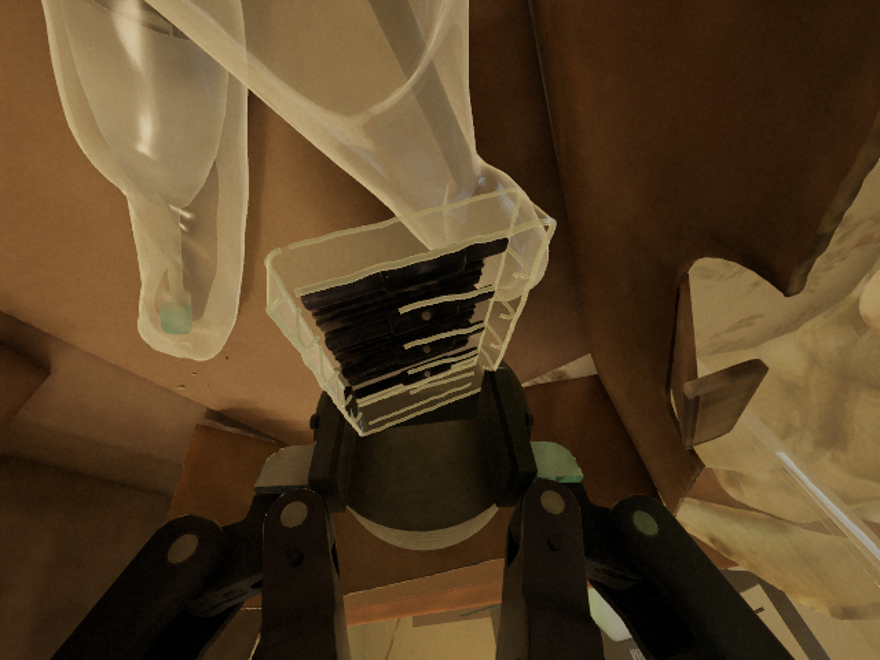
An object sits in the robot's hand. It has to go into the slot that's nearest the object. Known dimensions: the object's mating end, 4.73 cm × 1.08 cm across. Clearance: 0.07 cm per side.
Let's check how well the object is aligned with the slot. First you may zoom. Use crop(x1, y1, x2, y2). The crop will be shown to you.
crop(220, 90, 620, 490)
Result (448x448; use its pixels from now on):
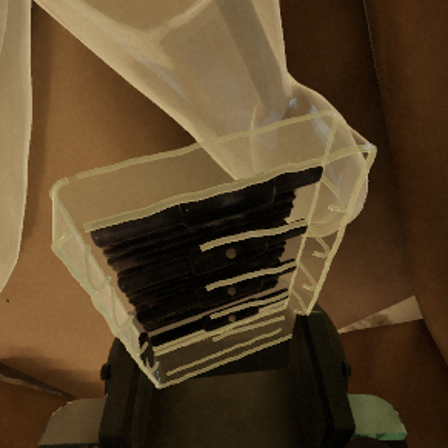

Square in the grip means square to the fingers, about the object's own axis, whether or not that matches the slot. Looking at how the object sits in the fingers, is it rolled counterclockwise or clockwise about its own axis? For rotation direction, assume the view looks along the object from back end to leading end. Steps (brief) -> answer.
Across its leading end, its midline runs from (156, 373) to (292, 321)
Square in the fingers, that would run from (153, 348) to (299, 344)
So it's rolled about 20° counterclockwise
Answer: counterclockwise

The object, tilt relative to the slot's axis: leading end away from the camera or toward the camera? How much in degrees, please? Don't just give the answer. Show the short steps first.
Leading end at (227, 346)
50 mm back along its center line: (222, 261)
If it were straight, that would be at (219, 229)
The difference has a component of 29.8 px toward the camera
At about 3.58 px/mm, that's 29.8 / 3.58 = 8.3 mm
Its back end leans asin(8.3 / 50) = 10° that way, so its leading end points away from the camera
Answer: away, 10°

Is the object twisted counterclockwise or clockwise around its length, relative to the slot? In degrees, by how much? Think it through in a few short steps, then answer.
Across its leading end, its midline runs from (156, 373) to (292, 321)
Matched to the slot, that would run from (153, 353) to (298, 339)
So it's rolled about 16° counterclockwise
Answer: counterclockwise, 16°

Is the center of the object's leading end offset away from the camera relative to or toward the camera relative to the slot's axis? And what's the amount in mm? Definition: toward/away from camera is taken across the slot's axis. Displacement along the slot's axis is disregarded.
toward, 0.1 mm

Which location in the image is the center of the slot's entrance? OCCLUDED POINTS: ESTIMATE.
(227, 357)

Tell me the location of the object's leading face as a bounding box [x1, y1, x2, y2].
[156, 309, 297, 387]

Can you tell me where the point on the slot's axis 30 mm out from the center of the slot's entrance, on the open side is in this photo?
(223, 304)

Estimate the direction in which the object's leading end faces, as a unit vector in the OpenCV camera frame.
[-0.03, 0.51, 0.86]

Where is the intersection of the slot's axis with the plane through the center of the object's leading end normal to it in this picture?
(226, 346)

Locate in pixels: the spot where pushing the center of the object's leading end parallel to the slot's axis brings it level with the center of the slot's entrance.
(228, 357)
